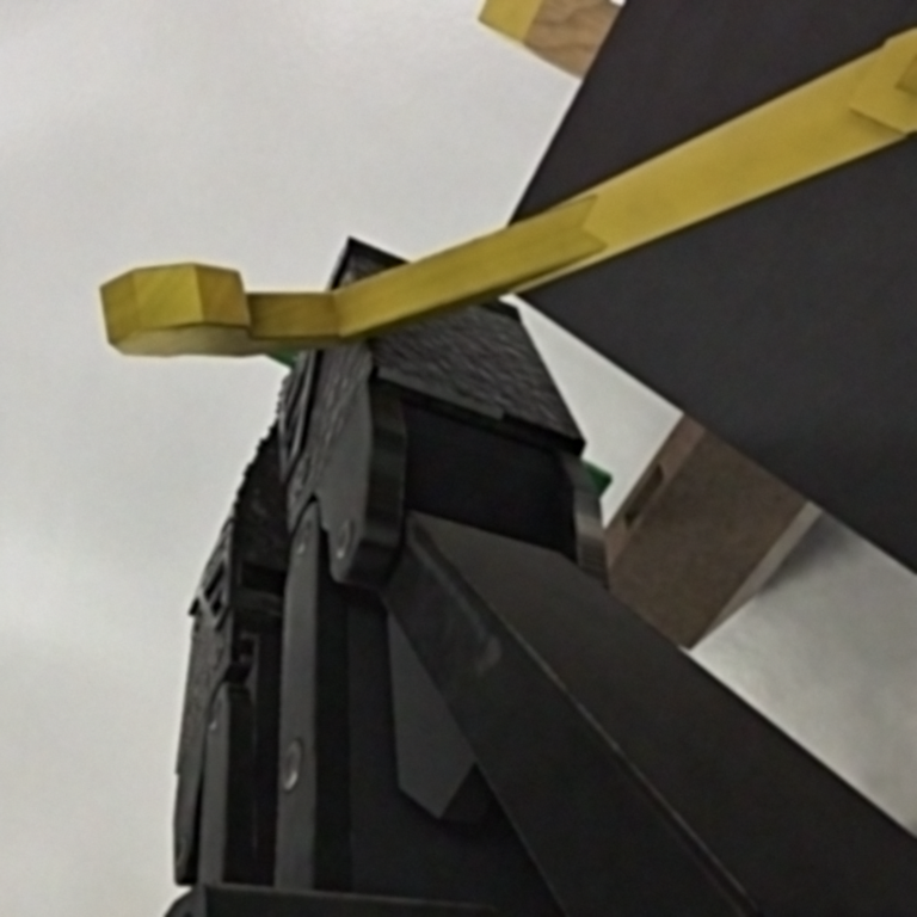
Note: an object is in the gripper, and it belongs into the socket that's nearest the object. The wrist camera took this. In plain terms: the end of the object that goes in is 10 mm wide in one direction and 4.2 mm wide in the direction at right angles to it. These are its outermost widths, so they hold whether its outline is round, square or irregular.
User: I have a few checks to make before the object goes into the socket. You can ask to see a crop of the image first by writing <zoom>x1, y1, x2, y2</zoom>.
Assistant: <zoom>530, 400, 700, 570</zoom>
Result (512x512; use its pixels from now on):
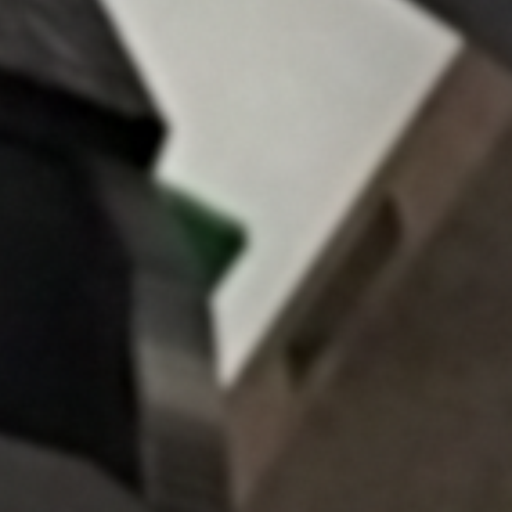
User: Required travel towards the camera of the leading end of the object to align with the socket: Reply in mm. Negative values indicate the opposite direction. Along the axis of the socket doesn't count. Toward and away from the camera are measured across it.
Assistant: +5
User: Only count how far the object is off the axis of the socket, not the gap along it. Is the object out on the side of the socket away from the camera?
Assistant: Yes
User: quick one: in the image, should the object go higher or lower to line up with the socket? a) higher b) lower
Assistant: a
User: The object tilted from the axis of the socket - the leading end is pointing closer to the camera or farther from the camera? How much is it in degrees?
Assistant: 1° farther
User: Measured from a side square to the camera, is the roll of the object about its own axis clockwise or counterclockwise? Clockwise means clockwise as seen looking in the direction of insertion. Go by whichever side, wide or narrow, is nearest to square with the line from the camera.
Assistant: Clockwise
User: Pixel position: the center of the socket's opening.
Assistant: x=341, y=292
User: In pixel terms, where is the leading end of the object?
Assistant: x=215, y=288
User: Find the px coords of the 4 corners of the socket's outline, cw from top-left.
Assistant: x=391, y=186, x=407, y=233, x=291, y=400, x=280, y=347
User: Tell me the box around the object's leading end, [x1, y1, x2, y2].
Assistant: [178, 228, 253, 347]
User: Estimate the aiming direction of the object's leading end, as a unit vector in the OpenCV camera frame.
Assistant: [0.89, 0.45, 0.09]
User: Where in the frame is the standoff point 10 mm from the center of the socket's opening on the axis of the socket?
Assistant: x=214, y=224
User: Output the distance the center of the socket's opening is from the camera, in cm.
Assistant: 16.9 cm
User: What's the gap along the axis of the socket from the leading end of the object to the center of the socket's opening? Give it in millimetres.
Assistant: 6 mm
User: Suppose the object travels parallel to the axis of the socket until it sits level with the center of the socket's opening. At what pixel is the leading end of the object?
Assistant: x=295, y=330
